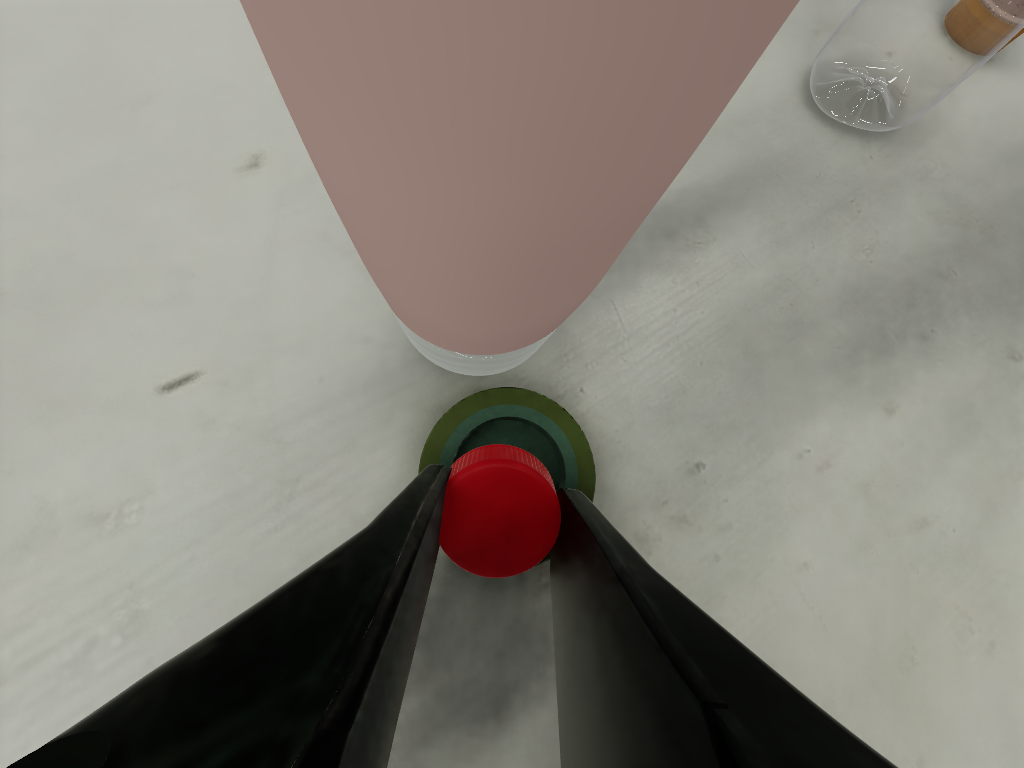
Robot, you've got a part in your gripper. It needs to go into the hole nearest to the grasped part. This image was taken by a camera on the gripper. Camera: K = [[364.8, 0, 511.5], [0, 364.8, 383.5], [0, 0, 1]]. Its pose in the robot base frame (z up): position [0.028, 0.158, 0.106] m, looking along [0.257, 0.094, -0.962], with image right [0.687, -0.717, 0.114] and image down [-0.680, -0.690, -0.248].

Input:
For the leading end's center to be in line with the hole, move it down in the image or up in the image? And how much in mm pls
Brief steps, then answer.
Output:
Leading end at [497, 500], hole at [509, 473]
Gap along the axis ≈ 9.4 mm
Pushed straight in, it lands at [495, 498]
Its miss has a component of 24.7 px down in the image
Scale that way ≈ 3.49 px/mm
Offset = 24.7 / 3.49 = 7.1 mm
Answer: Up, 7.1 mm

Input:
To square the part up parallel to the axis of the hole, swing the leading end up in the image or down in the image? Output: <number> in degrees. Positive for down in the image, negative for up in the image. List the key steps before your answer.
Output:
Leading end at [497, 500]
10 mm back along its center line: [497, 519]
If it were straight, that would be at [500, 502]
The difference has a component of 17.2 px down in the image
At about 4.35 px/mm, that's 17.2 / 4.35 = 4.0 mm
Its rear end leans asin(4.0 / 10) = 24° that way, so its leading end points up in the image
Answer: 24

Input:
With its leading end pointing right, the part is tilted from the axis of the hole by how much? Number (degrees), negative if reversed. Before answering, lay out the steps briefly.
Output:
Leading end at [497, 500]
10 mm back along its center line: [497, 519]
If it were straight, that would be at [500, 502]
The difference has a component of 2.5 px left
At about 4.11 px/mm, that's 2.5 / 4.11 = 0.6 mm
Its rear end leans asin(0.6 / 10) = 3° that way, so its leading end points right
Answer: 3

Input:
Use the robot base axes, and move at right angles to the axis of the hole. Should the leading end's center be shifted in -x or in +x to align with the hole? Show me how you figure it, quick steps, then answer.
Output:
Move right ≈ 4.2 mm, along [0.69, -0.72, 0.00]
Move down in the image ≈ -7.1 mm, along [-0.72, -0.69, 0.00]
x: 4.2 × 0.69 + -7.1 × -0.72 = 8.0 mm
Answer: +x

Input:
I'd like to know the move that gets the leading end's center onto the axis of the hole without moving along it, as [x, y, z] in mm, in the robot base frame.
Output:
[8.0, 1.9, 0.0]

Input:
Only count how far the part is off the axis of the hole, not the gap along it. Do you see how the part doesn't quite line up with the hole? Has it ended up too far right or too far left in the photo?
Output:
It's ended up too far left.

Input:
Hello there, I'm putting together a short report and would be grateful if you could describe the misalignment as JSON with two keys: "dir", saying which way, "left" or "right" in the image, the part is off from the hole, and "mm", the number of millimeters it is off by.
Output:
{"dir": "left", "mm": 4.2}

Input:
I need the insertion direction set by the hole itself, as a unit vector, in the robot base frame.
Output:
[0.00, 0.00, -1.00]

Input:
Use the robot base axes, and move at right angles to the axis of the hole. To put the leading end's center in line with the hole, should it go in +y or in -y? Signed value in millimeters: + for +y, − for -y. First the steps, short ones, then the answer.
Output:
Move right ≈ 4.2 mm, along [0.69, -0.72, 0.00]
Move down in the image ≈ -7.1 mm, along [-0.72, -0.69, 0.00]
y: 4.2 × -0.72 + -7.1 × -0.69 = 1.9 mm
Answer: 1.9
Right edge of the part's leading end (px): [555, 501]
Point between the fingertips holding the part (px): [503, 474]
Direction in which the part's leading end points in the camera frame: [-0.04, -0.15, 0.99]
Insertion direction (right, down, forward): [-0.11, 0.25, 0.96]
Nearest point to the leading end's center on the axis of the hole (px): [513, 473]
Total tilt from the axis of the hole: 24°
